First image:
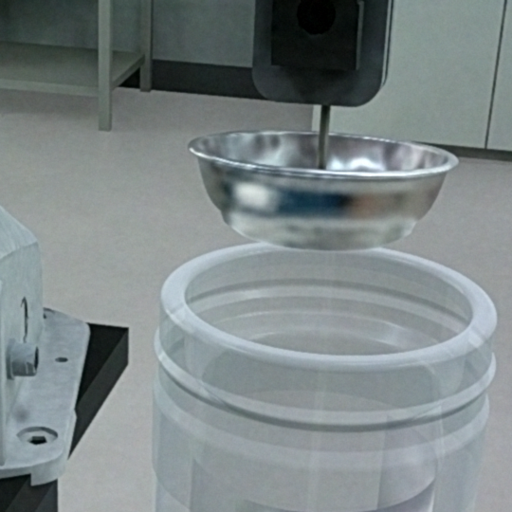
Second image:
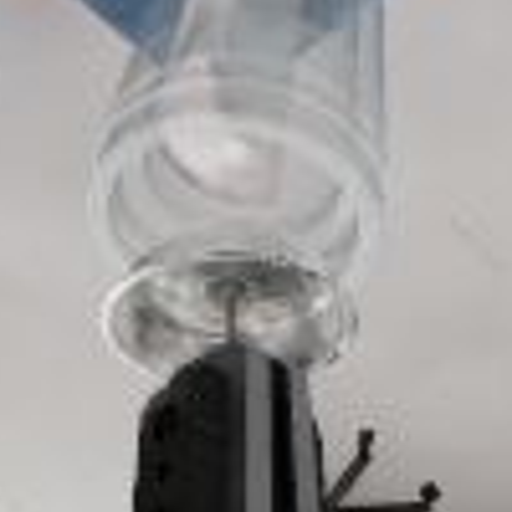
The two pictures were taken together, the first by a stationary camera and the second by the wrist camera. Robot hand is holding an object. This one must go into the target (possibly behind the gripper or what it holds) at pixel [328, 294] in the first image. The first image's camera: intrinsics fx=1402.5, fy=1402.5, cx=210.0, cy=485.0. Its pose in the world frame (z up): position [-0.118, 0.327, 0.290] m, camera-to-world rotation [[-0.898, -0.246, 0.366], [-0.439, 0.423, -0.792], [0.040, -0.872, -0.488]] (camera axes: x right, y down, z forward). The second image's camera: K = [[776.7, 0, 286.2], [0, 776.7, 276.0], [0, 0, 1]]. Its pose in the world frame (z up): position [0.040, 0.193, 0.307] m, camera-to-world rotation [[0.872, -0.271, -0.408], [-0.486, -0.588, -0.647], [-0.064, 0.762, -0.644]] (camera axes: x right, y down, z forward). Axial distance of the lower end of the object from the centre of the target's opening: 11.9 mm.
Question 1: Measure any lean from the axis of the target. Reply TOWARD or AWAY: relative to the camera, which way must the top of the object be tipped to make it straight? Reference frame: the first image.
TOWARD
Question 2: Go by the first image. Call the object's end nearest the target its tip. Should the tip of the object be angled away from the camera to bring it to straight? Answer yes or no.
yes
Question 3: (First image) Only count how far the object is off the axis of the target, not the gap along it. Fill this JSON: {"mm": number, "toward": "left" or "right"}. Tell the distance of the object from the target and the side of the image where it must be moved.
{"mm": 3.1, "toward": "right"}
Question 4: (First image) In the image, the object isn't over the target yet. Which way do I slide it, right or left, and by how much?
Right, 3.1 mm
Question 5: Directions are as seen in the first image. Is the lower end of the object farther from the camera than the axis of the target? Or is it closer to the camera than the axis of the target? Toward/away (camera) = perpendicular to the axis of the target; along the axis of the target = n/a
closer
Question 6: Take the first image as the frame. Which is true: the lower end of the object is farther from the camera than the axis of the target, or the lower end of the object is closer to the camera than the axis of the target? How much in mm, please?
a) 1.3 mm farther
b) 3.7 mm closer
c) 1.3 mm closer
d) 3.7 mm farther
c
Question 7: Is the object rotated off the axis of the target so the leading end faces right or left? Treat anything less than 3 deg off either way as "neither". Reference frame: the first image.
neither
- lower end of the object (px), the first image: (316, 233)
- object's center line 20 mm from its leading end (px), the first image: (324, 119)
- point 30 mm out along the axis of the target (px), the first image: (342, 133)
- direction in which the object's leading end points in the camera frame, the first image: [-0.05, 0.93, 0.37]
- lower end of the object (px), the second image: (231, 267)
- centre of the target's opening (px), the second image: (233, 234)
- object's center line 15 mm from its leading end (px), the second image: (230, 332)
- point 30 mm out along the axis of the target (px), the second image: (215, 351)
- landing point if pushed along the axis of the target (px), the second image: (237, 223)
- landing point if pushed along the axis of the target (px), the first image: (311, 296)
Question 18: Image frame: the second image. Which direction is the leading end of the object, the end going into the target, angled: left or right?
left
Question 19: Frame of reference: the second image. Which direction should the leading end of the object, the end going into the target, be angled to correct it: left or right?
right
